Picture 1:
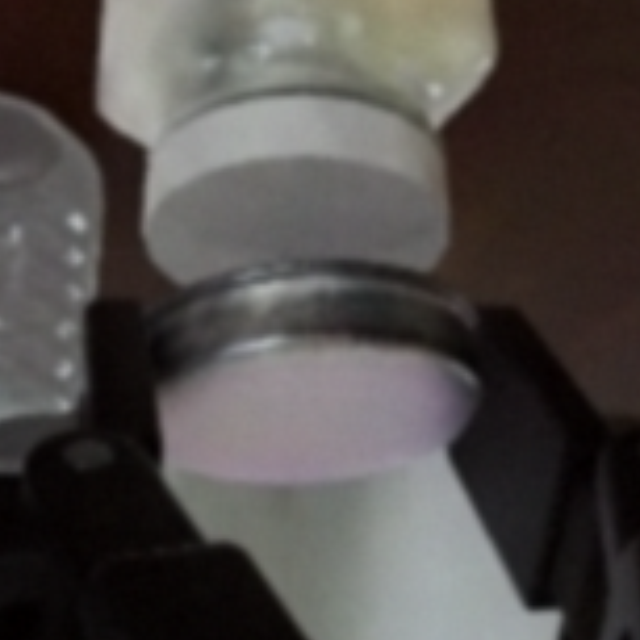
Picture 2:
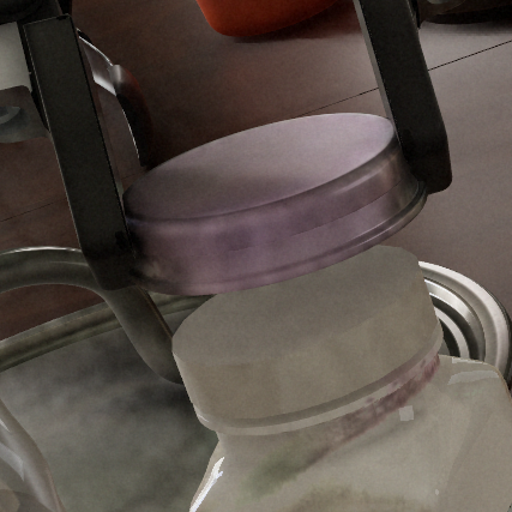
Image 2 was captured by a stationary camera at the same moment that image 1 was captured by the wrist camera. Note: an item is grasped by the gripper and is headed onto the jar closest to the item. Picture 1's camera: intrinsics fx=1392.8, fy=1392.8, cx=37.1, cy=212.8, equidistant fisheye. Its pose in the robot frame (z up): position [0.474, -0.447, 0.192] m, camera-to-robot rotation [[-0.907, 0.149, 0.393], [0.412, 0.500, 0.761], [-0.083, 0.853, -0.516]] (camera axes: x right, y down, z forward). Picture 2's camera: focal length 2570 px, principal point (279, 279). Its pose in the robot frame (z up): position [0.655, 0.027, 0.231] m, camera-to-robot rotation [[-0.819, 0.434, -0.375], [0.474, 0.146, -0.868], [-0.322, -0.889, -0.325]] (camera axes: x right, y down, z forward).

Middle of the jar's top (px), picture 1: (297, 241)
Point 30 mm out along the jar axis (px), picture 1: (298, 465)
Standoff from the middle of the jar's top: 12.3 mm
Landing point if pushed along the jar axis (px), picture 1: (301, 258)
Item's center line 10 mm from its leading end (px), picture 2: (259, 170)
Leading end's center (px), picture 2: (278, 233)
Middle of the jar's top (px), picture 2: (294, 303)
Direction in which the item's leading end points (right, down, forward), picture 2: [0.27, 0.91, 0.32]
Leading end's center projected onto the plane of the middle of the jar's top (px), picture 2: (305, 309)
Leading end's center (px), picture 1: (302, 344)

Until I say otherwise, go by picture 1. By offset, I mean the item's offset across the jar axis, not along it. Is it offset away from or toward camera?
Away
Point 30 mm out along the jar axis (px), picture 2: (227, 117)

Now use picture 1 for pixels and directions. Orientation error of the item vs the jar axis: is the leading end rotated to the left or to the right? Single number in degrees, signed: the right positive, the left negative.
-3

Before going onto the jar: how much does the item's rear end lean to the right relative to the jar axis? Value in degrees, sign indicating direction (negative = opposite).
3
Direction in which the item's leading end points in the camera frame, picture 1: [0.03, -0.85, 0.52]
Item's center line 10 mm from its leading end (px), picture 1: (307, 418)
